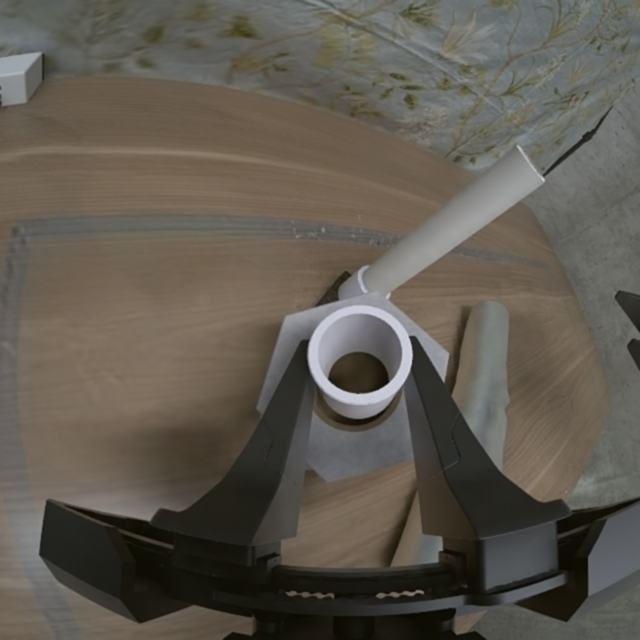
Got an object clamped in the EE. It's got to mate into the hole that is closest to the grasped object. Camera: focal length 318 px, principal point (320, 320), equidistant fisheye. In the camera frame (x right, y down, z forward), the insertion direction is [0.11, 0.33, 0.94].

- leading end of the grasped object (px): (358, 380)
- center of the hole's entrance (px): (354, 382)
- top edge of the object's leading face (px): (357, 344)
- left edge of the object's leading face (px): (320, 381)
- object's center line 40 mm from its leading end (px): (360, 352)
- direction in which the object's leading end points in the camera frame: [0.10, 0.40, 0.91]
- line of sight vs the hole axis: 8.1°
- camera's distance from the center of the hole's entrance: 14.2 cm
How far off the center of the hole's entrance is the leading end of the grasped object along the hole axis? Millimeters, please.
Unclear when looking along the axis: probably 0 to 10 mm. A look from the side would settle it.
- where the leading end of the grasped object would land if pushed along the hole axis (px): (358, 381)
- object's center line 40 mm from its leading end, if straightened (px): (359, 362)
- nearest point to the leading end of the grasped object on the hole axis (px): (354, 381)
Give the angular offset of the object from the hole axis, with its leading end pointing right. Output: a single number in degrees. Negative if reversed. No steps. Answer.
-0.5
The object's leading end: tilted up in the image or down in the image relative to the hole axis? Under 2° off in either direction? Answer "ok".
down
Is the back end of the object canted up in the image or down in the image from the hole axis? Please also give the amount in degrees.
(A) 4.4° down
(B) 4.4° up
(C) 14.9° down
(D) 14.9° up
B
